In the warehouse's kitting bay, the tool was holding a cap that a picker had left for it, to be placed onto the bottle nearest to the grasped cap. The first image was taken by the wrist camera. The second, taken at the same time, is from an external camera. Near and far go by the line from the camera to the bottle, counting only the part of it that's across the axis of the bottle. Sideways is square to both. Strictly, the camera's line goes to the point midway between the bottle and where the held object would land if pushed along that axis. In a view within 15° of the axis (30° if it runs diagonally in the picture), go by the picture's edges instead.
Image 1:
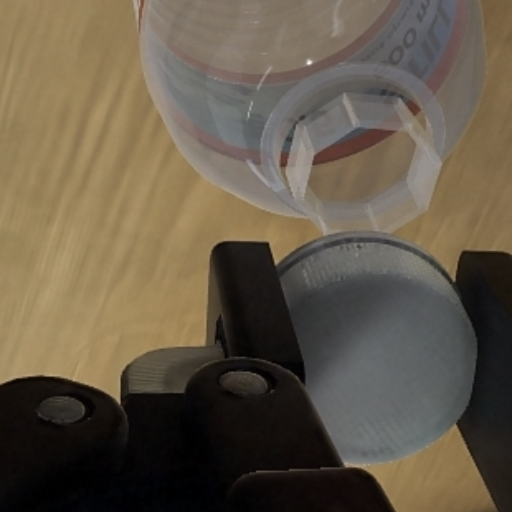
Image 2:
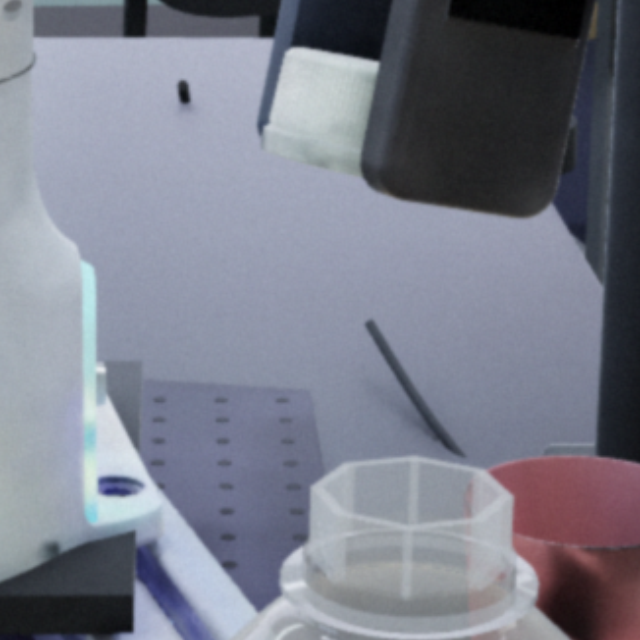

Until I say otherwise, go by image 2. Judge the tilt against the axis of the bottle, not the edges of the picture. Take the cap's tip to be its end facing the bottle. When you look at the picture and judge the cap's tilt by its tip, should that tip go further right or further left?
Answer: The tip should go further right.

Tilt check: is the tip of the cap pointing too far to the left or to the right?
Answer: left

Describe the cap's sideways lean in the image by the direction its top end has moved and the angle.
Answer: Right, 10°

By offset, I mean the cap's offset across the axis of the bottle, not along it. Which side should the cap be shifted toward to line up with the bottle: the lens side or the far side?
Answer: the lens side

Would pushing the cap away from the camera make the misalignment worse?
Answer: Yes

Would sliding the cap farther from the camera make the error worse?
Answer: Yes

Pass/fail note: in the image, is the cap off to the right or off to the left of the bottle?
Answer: Off to the left

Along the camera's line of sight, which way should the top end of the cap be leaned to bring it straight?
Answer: Toward the camera

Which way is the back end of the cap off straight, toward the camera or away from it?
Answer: Away from the camera, by 10°.

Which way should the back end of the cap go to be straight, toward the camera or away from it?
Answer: Toward the camera, by 10°.
